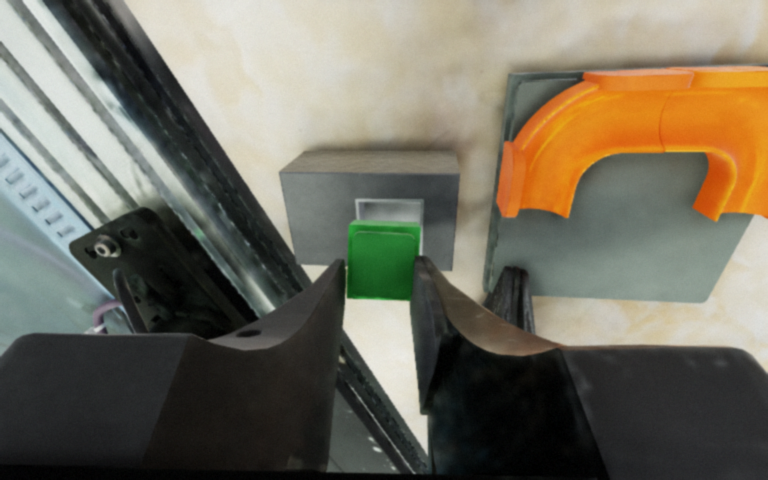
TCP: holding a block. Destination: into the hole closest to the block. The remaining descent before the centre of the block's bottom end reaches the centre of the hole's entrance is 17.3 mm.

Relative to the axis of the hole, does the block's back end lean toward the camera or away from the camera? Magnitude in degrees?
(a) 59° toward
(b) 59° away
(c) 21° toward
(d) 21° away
c
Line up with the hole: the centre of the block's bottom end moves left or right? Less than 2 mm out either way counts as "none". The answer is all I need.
none
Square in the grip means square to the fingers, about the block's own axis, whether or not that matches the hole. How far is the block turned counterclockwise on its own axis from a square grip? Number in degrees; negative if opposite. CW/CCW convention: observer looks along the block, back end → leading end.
-3
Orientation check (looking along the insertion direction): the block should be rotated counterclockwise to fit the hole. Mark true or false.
True
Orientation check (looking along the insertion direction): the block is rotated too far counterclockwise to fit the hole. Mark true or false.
False
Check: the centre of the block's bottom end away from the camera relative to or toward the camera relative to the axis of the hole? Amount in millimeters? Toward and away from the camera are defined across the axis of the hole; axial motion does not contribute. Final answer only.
Away, 3 mm
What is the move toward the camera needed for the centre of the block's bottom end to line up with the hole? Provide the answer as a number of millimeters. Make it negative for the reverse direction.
3
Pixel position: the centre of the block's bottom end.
(384, 253)
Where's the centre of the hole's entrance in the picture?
(389, 231)
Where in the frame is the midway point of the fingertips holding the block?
(382, 253)
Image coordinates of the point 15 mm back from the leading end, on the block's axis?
(383, 261)
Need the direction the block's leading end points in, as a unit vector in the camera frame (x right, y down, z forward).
[0.01, -0.16, 0.99]
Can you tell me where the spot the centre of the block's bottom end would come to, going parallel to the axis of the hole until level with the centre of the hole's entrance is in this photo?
(388, 236)
